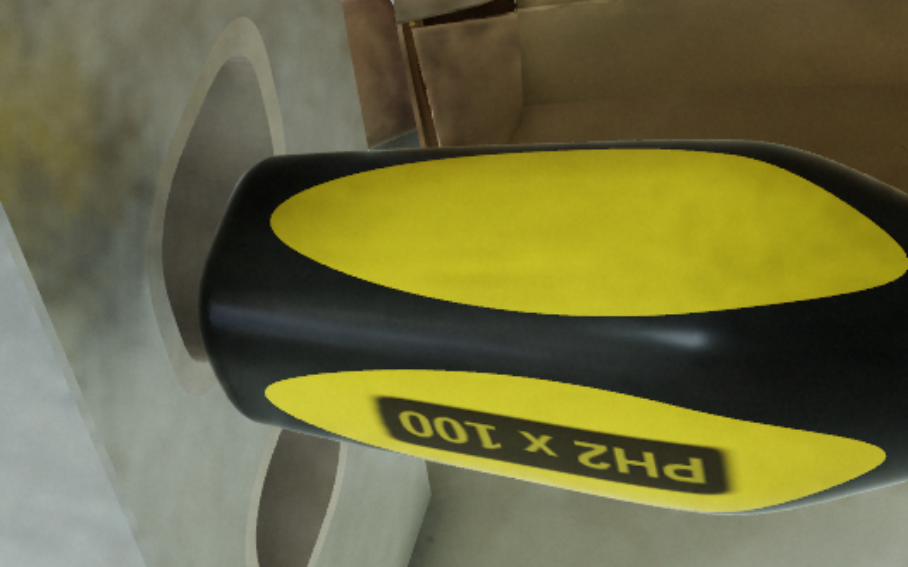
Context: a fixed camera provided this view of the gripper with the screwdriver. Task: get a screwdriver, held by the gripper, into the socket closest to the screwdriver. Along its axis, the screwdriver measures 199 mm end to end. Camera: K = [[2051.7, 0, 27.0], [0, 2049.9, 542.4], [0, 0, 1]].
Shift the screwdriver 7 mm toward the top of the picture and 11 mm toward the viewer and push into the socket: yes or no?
No. That move goes the wrong way. Tilt the screwdriver's back end 3.8 deg toward the bottom of the picture and 5.1 deg away from the viewer, pivoting on its leading end. Shift the screwdriver 7 mm toward the top of the picture and 11 mm away from the viewer. Then push it straight in.
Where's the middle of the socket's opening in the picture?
(221, 211)
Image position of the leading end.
(233, 288)
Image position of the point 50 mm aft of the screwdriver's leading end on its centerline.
(796, 336)
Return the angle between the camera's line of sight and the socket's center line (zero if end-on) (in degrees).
70.4 deg
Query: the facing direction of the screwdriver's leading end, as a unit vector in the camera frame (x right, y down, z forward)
[-0.86, -0.14, 0.48]
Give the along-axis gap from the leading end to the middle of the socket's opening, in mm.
6 mm
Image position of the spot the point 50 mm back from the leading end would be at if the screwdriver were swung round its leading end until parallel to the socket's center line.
(796, 377)
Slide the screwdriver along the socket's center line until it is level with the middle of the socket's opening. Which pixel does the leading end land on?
(171, 278)
